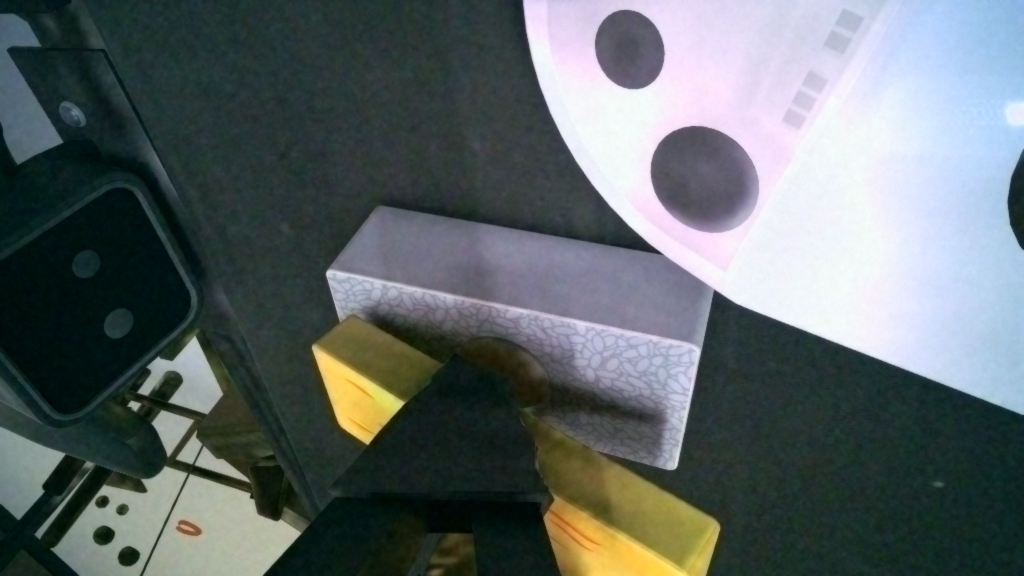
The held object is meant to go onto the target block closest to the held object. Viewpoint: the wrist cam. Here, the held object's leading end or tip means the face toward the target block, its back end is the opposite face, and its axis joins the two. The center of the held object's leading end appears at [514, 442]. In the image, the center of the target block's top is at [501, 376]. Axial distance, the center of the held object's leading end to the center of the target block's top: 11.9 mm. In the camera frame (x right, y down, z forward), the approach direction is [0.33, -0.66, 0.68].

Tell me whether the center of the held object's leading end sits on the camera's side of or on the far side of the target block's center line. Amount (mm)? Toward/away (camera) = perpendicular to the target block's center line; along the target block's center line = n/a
0.1 mm to the far side

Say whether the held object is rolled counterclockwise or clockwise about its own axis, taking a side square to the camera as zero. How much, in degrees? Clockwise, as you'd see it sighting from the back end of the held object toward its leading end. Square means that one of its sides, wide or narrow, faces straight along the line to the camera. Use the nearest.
24° counterclockwise

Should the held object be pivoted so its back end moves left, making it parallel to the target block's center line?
no

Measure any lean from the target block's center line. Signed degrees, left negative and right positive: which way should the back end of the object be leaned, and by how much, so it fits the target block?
+16°

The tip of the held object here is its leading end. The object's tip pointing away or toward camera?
toward

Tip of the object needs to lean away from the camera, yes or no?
Yes

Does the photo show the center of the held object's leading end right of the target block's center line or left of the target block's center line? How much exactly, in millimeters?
7.0 mm right

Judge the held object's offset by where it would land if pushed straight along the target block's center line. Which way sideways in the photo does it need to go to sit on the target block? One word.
left

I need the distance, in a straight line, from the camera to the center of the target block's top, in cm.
13.8 cm

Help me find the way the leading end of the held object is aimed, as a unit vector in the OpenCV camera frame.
[0.59, -0.57, 0.57]

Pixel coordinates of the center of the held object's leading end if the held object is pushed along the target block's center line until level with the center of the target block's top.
[535, 391]
